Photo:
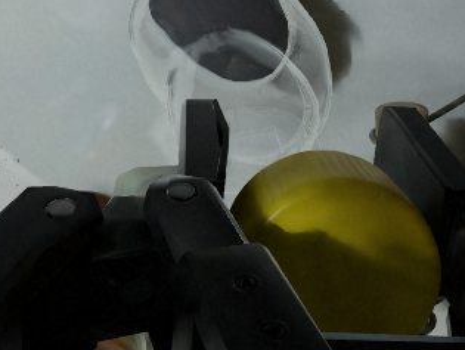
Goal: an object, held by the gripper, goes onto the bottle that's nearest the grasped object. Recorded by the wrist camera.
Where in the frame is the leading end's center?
x=317, y=241
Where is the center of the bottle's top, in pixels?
x=266, y=210
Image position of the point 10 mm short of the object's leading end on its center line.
x=330, y=265
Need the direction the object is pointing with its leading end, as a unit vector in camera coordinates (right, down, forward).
[-0.03, -0.18, 0.98]
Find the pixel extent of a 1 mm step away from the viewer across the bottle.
3.8
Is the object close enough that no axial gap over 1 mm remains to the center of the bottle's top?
no
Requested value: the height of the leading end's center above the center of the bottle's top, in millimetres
30.9
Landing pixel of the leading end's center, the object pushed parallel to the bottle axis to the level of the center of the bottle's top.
x=288, y=156
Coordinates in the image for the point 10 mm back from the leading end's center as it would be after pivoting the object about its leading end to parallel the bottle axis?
x=329, y=277
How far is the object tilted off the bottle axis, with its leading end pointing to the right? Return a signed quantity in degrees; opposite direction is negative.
-3.5
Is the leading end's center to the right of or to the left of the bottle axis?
right
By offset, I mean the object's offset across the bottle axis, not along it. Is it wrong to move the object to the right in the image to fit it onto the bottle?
Yes
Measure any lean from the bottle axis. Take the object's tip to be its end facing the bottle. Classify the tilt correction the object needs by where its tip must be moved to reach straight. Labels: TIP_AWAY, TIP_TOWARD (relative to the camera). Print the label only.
TIP_TOWARD
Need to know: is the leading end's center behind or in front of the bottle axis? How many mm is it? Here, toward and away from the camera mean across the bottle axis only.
11.9 mm in front
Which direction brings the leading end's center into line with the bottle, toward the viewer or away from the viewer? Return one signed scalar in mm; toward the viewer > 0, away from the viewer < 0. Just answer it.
-11.9
